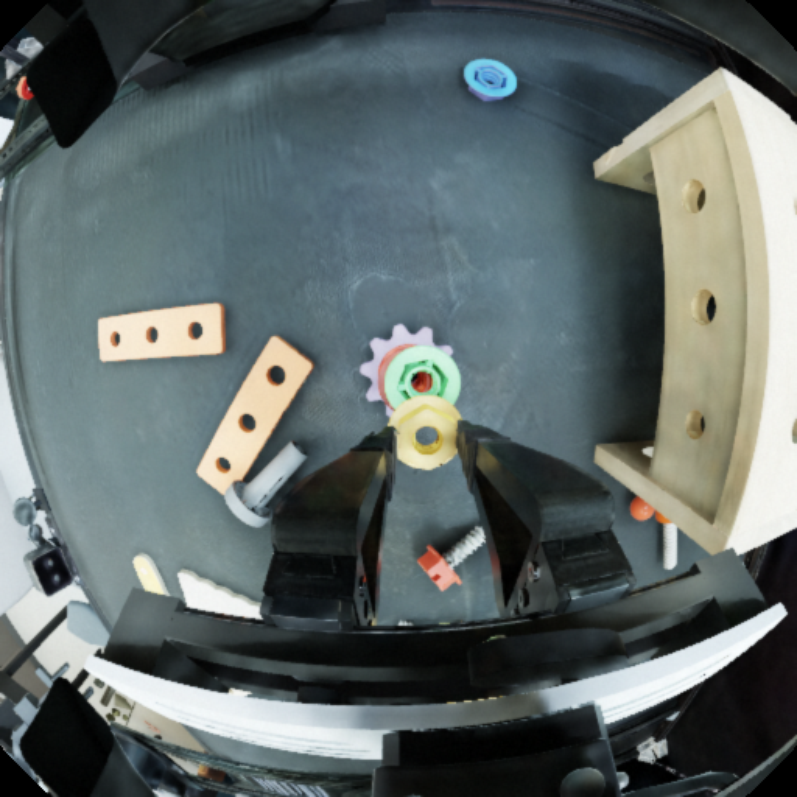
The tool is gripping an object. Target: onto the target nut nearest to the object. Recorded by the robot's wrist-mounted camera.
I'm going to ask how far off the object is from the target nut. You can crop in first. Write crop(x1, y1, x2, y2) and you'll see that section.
crop(260, 240, 550, 530)
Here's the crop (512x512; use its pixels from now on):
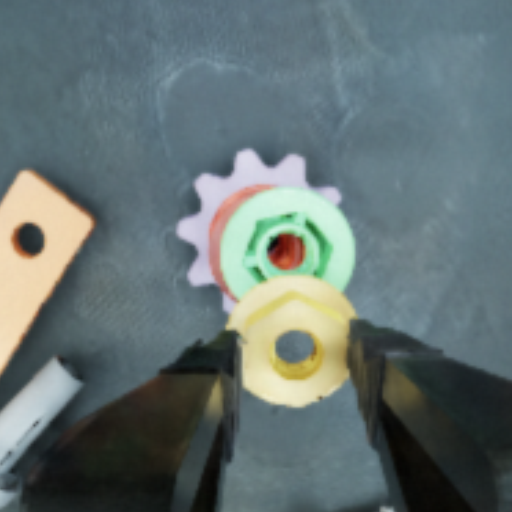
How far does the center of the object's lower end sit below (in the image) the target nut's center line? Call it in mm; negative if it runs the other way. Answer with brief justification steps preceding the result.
Leading end at [293, 340], target nut at [288, 255]
Gap along the axis ≈ 3.9 mm
Pushed straight on, it lands at [291, 335]
Its miss has a component of 80.7 px toward the bottom of the picture
Scale that way ≈ 3.81 px/mm
Offset = 80.7 / 3.81 = 21.2 mm
So: 21.2
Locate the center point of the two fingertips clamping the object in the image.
[295, 334]
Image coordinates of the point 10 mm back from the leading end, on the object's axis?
[295, 351]
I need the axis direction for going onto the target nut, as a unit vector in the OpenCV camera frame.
[0.00, -0.19, 0.98]
